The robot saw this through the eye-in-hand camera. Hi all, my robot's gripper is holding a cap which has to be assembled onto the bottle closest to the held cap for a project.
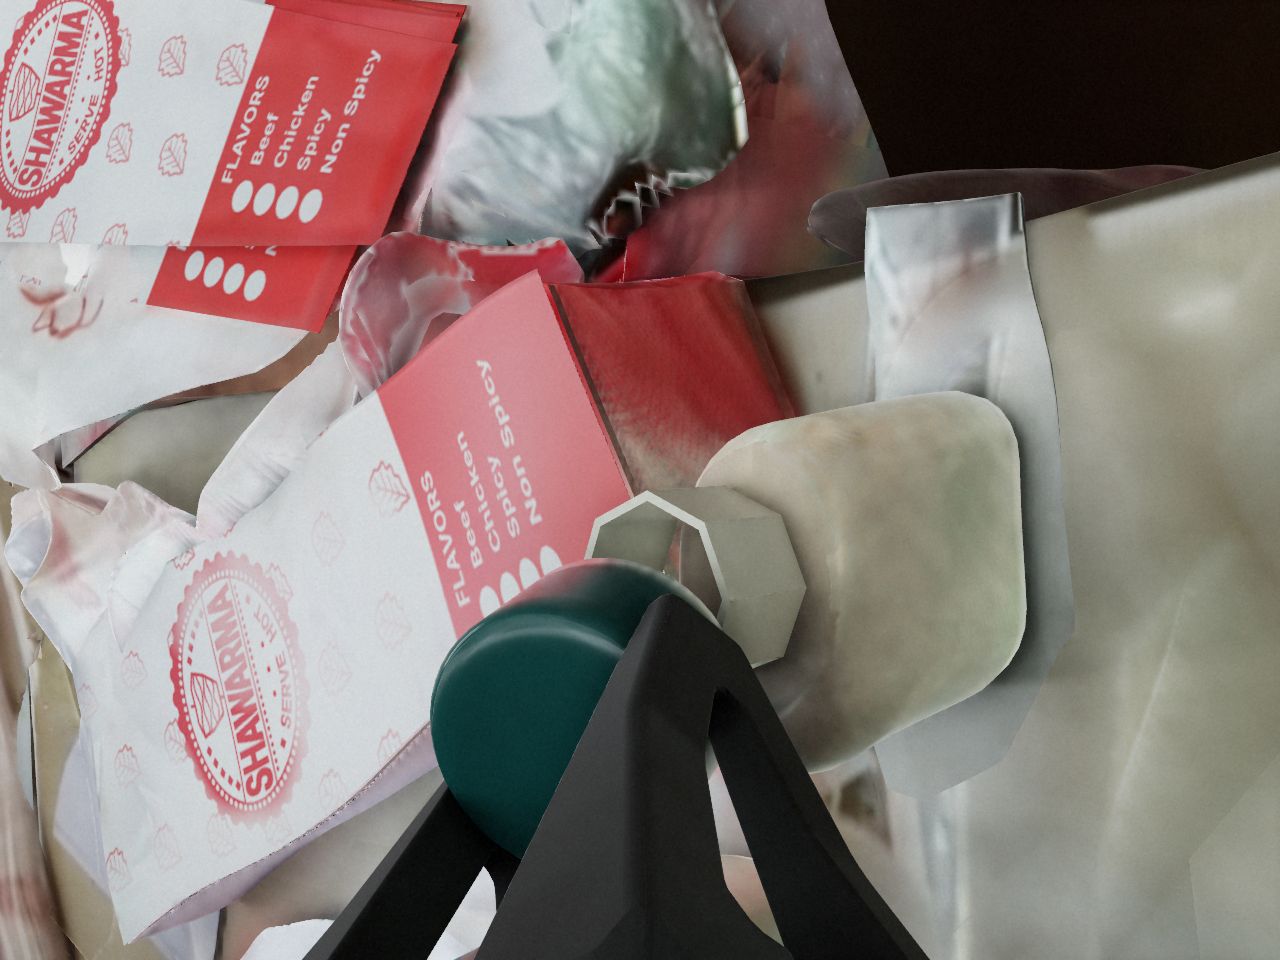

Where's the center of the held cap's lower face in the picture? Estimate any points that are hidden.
(617,681)

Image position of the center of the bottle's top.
(648,593)

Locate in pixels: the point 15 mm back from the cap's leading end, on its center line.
(575,725)

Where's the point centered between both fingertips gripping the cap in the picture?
(600,697)

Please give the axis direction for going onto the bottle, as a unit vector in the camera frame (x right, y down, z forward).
[0.67, -0.03, 0.74]

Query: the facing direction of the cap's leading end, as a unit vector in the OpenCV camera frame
[0.34, -0.22, 0.91]

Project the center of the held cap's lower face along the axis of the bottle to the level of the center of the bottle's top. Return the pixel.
(670,670)

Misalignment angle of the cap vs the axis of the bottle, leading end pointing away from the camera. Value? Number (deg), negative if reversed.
+19

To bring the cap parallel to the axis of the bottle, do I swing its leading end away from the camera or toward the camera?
Toward

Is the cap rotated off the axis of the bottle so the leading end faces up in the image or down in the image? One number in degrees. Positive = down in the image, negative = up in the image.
-15

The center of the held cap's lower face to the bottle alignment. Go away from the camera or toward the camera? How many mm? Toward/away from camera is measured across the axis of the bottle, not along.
1.4 mm away

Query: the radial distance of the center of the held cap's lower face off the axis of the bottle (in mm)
11.5
